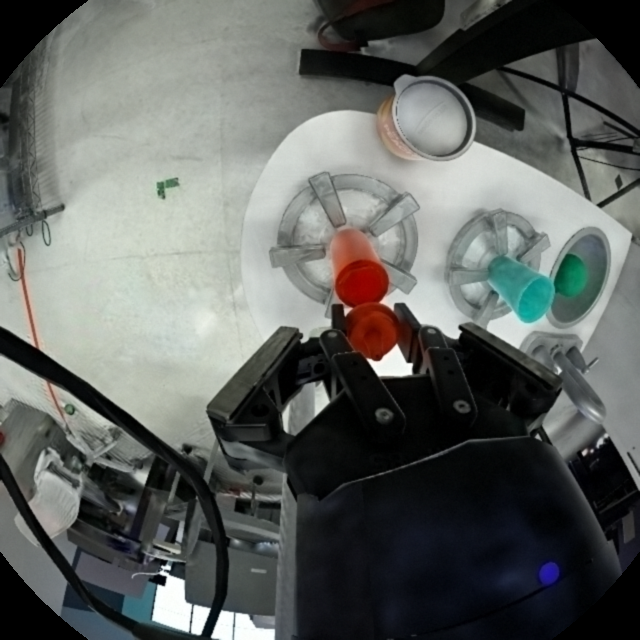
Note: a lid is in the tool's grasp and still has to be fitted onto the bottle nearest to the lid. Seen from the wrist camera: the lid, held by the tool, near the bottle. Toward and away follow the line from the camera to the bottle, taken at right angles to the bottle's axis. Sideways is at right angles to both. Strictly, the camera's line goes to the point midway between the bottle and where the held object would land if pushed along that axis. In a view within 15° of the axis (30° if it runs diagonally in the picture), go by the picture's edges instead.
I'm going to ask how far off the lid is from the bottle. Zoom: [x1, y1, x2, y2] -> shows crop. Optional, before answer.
[260, 220, 420, 380]
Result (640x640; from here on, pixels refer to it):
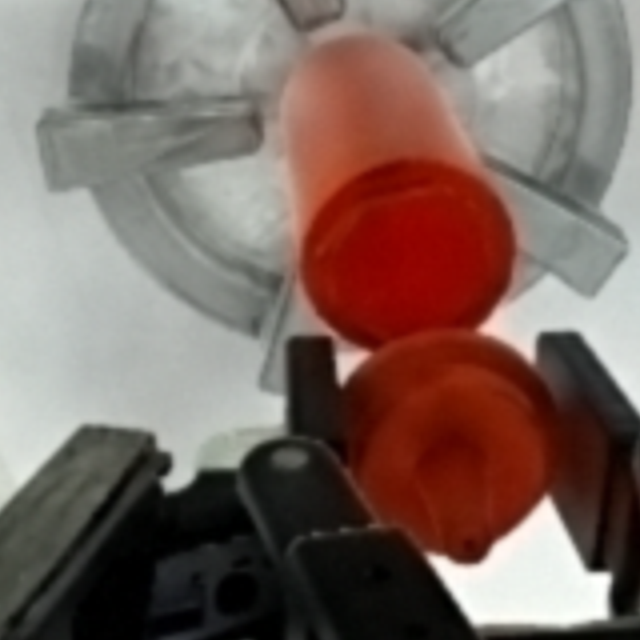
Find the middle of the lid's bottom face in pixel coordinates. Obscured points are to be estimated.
x=441, y=437
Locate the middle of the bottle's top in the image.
x=413, y=273
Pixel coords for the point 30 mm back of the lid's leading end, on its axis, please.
x=476, y=537
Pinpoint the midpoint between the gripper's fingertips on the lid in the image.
x=429, y=386
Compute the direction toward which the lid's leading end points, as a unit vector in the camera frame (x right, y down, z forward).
[0.02, -0.39, 0.92]
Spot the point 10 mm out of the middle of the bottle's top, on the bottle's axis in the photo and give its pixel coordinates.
x=423, y=302
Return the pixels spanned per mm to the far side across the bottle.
5.7
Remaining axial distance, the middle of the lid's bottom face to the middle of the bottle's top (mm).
18 mm
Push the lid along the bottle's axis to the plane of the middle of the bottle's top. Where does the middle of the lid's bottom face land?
x=423, y=374
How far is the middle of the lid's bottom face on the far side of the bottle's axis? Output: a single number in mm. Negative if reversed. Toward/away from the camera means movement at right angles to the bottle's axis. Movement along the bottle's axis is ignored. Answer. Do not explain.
18
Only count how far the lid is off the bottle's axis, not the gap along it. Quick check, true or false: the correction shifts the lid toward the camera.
True
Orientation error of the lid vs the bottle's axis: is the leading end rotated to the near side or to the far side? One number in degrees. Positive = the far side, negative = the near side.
9
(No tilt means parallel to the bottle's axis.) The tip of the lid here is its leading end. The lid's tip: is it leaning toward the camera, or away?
away
